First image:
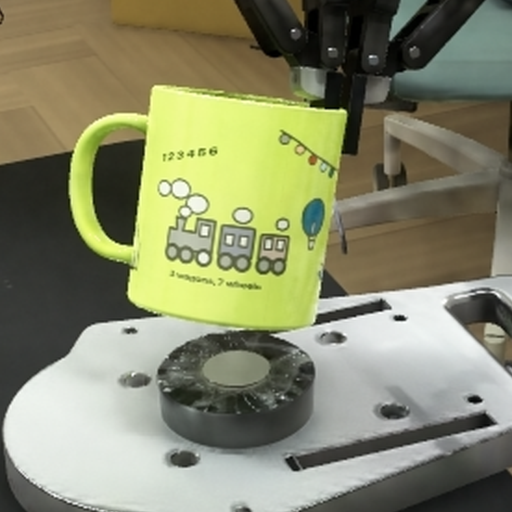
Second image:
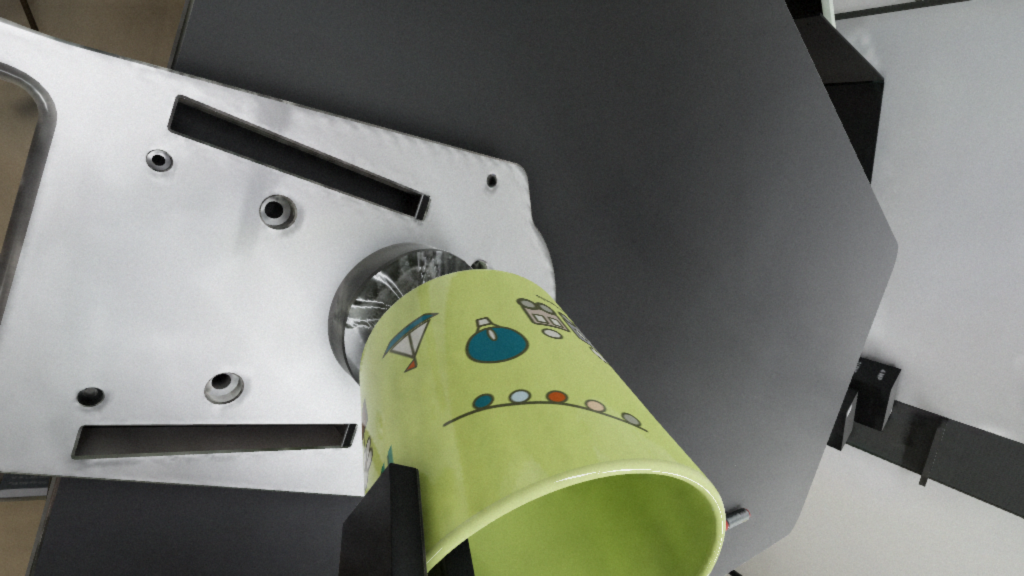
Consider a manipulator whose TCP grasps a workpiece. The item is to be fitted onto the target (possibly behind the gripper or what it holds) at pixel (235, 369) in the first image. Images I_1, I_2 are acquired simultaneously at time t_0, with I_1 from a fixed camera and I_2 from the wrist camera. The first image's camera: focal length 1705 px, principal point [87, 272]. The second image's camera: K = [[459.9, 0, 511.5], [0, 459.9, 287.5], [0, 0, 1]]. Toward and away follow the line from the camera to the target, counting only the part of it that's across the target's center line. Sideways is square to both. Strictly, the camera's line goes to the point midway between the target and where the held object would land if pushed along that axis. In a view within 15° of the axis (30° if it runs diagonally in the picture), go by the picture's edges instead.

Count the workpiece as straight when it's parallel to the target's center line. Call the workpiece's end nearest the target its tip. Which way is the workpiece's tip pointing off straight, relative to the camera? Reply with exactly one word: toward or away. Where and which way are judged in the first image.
toward
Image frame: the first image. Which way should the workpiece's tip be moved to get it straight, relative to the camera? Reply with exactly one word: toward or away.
away
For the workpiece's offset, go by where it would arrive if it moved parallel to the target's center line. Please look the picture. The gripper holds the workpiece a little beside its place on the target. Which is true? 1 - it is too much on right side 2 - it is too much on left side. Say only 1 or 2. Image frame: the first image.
2
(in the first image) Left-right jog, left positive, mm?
-6 mm
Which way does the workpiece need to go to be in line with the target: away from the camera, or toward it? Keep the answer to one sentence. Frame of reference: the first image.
It needs to go toward the camera.
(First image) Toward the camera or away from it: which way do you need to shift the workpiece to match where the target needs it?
Toward
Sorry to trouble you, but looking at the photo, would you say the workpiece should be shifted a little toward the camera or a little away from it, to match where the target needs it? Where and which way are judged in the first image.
toward
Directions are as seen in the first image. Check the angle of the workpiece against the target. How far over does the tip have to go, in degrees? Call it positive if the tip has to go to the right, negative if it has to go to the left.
+10.2°
